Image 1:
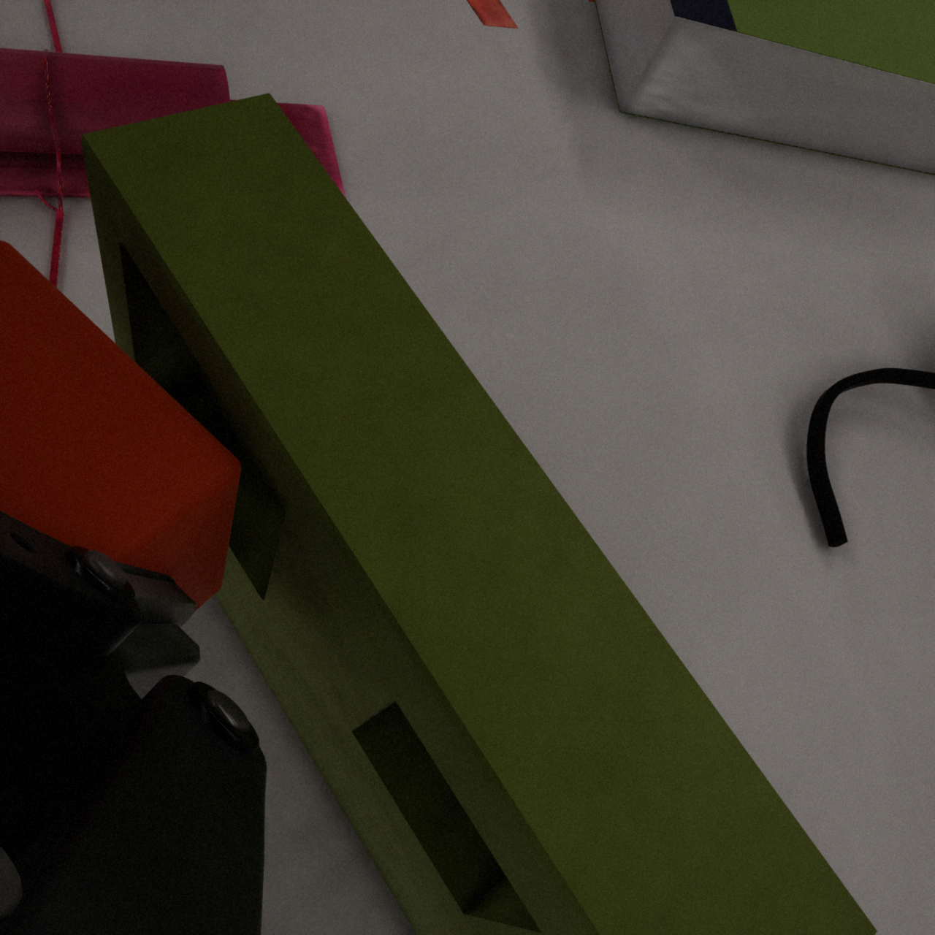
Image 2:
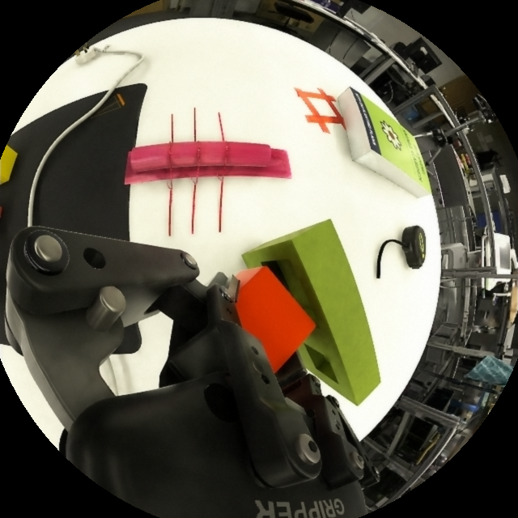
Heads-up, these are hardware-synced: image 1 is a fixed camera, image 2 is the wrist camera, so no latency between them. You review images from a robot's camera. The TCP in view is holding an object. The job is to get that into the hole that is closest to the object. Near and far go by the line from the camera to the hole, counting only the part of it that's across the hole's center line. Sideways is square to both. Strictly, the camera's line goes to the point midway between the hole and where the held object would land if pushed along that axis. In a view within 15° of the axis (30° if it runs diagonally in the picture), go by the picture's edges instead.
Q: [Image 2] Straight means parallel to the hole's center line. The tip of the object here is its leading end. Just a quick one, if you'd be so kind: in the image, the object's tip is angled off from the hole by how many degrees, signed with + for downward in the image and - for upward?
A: -14.2°
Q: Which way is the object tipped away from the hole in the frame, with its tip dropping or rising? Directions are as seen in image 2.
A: rising
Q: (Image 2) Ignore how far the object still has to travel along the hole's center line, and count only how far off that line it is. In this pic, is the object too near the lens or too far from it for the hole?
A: Too near
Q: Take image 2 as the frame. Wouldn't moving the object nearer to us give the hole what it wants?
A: No
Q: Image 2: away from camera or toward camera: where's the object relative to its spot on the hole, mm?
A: toward camera, 5.5 mm
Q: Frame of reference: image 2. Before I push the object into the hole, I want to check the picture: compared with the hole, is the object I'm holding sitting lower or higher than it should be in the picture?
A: higher
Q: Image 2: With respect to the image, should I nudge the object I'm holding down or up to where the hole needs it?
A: down
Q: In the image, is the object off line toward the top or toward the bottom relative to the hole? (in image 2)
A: Toward the top
